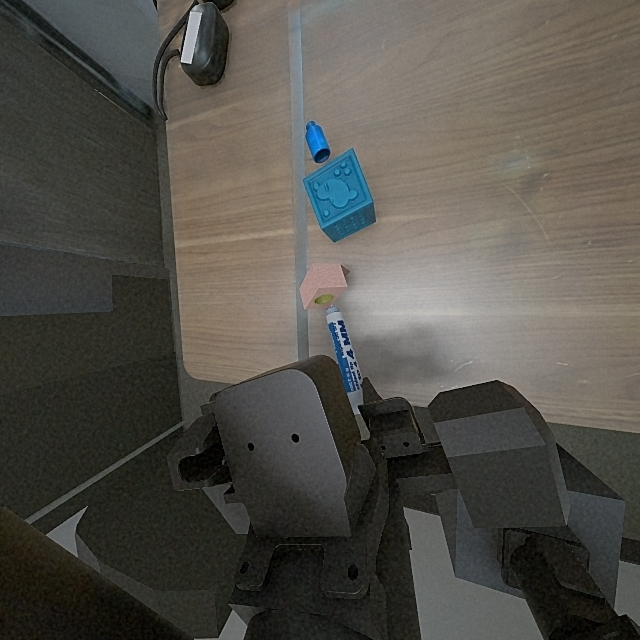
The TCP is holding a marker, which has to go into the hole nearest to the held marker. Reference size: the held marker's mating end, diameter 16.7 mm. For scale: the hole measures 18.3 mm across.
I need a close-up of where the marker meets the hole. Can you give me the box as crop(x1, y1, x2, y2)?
crop(290, 270, 390, 370)
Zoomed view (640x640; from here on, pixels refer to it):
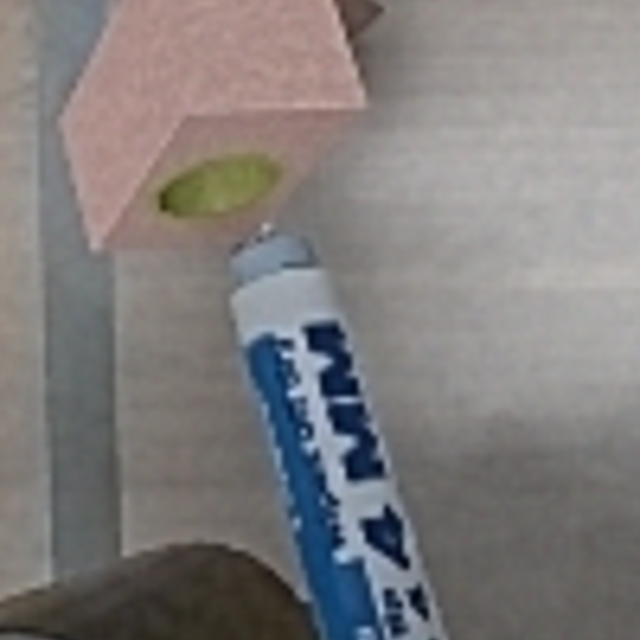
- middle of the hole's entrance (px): (215, 188)
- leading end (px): (264, 233)
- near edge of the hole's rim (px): (207, 164)
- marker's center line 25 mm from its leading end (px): (307, 378)
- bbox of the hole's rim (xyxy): [158, 159, 273, 216]
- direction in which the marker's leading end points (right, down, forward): [-0.25, -0.92, 0.31]
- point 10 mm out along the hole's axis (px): (232, 247)
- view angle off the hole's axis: 66 degrees
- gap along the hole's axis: 4.3 mm
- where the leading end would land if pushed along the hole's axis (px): (257, 209)
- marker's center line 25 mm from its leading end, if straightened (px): (307, 377)
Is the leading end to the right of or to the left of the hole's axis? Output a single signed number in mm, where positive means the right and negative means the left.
5.5
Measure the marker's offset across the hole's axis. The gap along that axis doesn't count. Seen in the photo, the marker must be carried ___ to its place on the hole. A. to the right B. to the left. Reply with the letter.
B
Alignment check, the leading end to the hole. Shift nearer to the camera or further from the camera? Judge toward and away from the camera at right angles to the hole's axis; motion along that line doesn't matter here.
nearer
